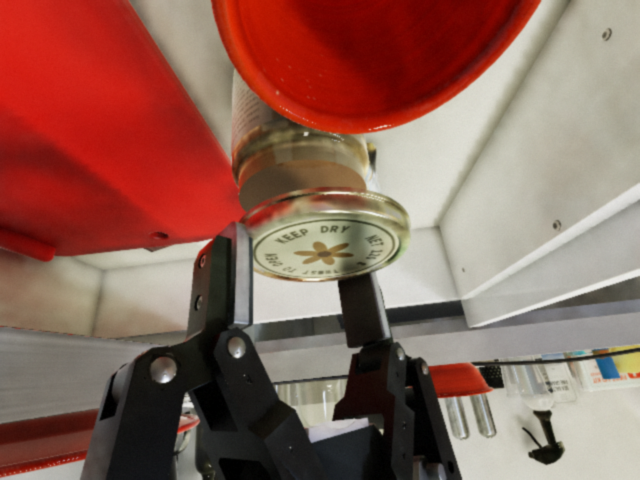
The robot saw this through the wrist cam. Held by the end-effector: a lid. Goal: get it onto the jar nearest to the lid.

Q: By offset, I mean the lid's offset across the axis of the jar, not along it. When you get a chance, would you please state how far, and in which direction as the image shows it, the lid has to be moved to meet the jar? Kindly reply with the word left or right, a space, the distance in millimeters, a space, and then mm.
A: left 7.4 mm

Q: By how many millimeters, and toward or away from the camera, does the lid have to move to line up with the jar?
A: 19.3 mm away from the camera.

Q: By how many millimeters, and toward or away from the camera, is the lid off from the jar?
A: 19.3 mm toward the camera.

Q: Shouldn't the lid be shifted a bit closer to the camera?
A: No

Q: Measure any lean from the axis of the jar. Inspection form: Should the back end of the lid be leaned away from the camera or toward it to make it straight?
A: The back end should be leaned 3° away from the camera.

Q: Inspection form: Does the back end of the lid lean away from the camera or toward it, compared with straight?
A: The back end leans 3° toward the camera.
